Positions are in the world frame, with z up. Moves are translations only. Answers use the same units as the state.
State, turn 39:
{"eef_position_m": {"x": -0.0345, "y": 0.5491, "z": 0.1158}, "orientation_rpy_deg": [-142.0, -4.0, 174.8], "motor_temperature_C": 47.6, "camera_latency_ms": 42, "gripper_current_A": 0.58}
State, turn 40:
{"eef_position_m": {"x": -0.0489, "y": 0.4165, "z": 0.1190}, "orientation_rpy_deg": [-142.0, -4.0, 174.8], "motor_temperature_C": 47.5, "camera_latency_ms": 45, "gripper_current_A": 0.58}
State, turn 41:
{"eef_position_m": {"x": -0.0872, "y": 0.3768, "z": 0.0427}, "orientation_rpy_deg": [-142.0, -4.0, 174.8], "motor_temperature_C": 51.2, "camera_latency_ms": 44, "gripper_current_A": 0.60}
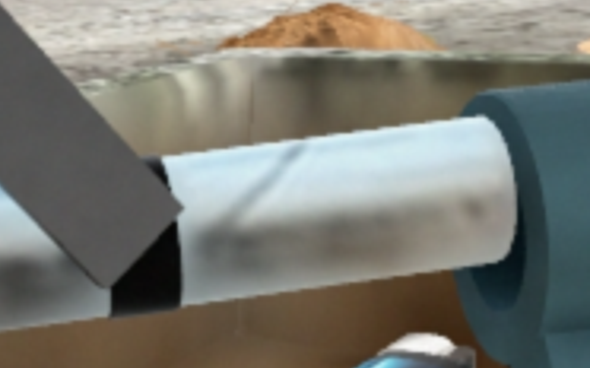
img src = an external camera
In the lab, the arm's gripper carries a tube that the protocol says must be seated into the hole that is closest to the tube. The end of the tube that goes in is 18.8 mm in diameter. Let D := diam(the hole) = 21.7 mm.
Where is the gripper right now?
{"x": -0.0872, "y": 0.3768, "z": 0.0427}
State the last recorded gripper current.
0.60 A
